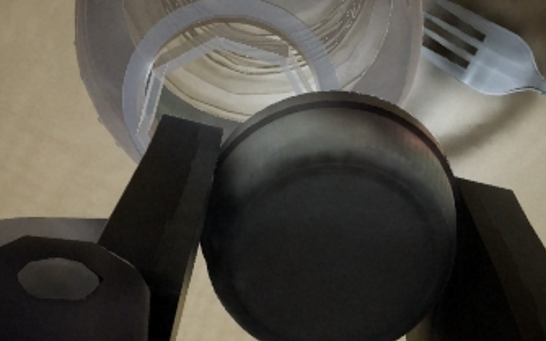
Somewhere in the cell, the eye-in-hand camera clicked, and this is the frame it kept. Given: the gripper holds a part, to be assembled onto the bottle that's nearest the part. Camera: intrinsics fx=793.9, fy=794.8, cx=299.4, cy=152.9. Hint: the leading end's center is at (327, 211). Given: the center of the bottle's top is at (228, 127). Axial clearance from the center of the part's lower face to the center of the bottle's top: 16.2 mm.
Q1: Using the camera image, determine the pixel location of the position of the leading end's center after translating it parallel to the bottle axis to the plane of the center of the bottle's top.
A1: (321, 157)
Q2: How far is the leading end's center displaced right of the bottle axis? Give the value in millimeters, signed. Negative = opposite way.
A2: +13
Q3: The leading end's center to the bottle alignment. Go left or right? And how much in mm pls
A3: Left, 13 mm
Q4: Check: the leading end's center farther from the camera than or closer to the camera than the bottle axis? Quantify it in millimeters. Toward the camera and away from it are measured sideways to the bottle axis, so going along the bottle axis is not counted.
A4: Farther, 4 mm
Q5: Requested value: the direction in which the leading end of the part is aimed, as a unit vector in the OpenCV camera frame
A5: [0.00, -0.40, 0.91]
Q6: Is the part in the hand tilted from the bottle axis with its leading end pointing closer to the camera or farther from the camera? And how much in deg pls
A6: Closer, 1°
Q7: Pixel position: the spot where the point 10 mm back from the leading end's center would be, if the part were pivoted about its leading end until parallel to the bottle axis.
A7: (332, 254)
